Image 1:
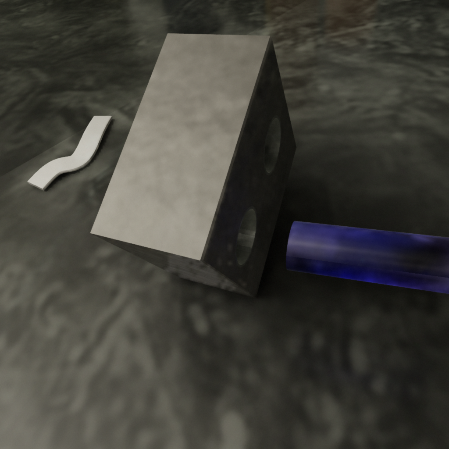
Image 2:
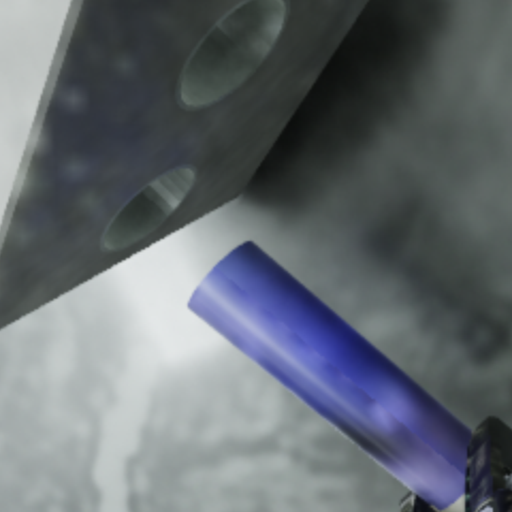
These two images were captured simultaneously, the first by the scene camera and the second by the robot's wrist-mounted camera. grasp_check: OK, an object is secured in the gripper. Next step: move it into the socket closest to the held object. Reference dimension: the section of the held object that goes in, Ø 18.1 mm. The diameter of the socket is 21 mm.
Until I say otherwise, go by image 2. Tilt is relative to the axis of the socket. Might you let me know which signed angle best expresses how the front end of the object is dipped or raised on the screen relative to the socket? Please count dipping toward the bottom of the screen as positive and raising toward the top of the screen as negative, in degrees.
+5°
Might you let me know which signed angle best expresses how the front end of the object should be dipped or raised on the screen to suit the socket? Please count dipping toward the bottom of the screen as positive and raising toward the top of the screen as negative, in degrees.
-5°
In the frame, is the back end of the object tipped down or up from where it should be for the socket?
up
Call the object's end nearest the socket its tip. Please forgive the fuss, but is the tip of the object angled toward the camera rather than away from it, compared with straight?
No
